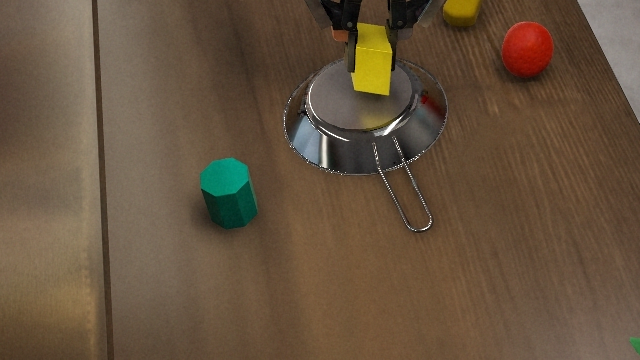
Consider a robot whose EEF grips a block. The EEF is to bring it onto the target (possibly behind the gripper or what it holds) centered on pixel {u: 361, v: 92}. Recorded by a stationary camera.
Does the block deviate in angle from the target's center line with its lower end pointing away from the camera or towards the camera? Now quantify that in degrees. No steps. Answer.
towards, 10.5°
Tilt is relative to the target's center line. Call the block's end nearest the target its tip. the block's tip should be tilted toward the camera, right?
no
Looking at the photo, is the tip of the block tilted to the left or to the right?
To the left.
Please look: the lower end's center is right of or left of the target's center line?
right
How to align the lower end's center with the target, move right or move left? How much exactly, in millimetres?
left, 7.0 mm
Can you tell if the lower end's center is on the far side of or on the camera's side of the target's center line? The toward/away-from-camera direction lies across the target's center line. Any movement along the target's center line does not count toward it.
far side
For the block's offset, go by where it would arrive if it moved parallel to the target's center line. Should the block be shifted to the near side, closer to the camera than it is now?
Yes
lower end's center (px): [368, 79]
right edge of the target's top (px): [417, 83]
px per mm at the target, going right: 1.2
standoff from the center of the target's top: 10.3 mm
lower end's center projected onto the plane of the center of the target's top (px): [369, 88]
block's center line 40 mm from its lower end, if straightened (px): [363, 43]
